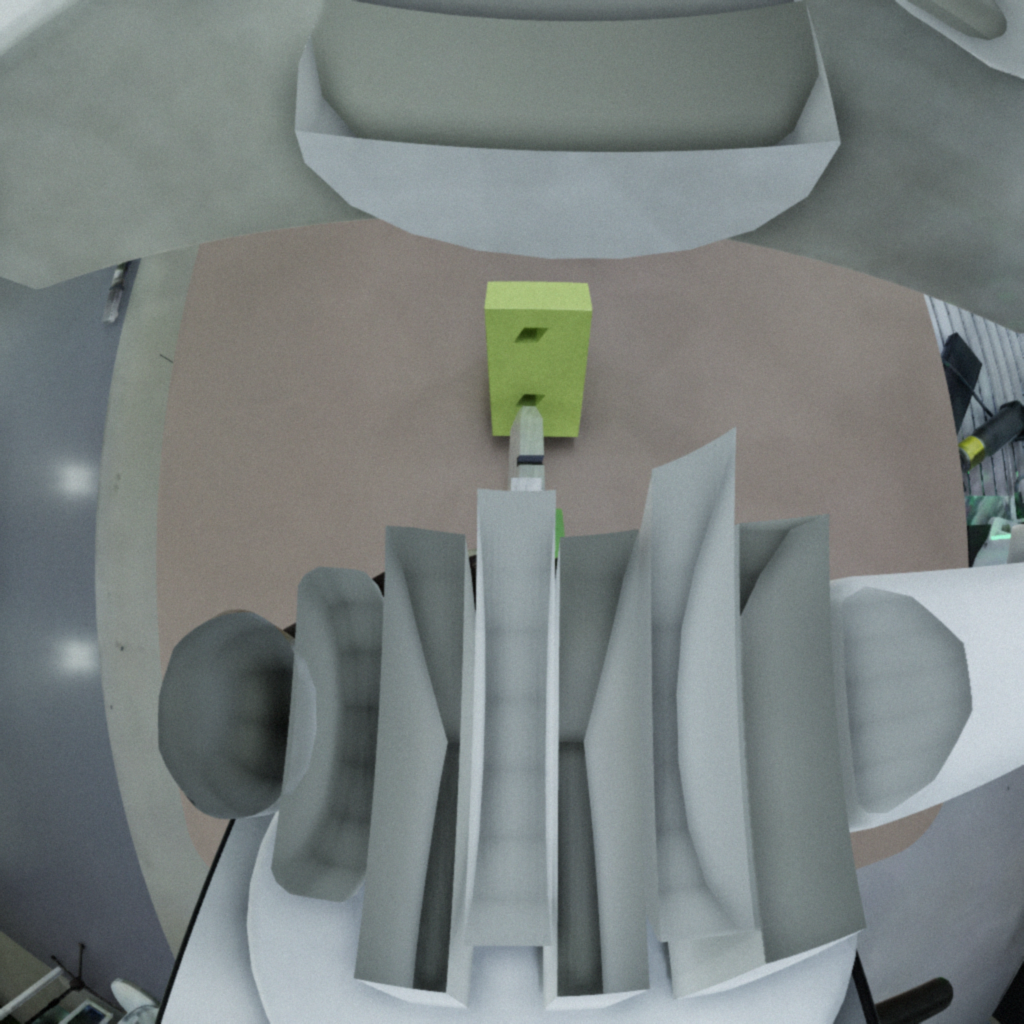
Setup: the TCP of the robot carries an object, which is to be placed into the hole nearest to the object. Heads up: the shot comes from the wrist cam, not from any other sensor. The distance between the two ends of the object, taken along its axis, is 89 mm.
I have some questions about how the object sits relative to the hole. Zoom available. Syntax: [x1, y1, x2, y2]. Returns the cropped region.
[440, 340, 600, 500]
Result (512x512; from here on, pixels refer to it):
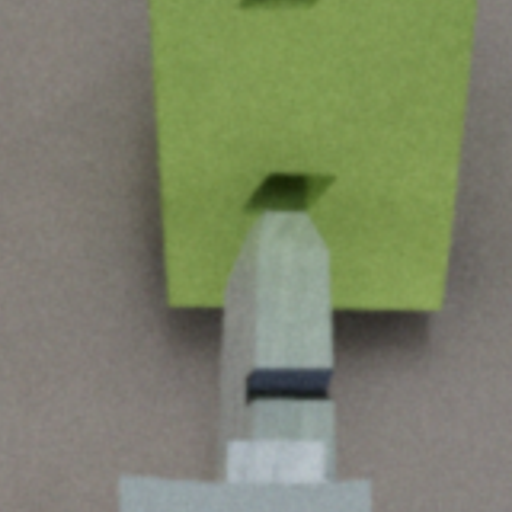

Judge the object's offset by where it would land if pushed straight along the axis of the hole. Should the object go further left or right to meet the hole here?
right

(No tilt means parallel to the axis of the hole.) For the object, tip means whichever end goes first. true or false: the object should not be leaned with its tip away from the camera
true

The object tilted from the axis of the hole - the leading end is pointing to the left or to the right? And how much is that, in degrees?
Left, 0.3°

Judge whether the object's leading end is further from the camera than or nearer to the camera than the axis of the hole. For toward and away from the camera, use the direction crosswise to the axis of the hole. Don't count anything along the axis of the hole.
Nearer

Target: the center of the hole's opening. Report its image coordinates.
(287, 194)

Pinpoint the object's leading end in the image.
(276, 221)

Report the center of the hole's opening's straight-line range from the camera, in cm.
25.7 cm

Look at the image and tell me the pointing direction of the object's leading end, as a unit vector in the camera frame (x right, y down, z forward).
[0.03, -0.75, 0.66]

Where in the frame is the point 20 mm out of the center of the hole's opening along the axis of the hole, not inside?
(286, 284)
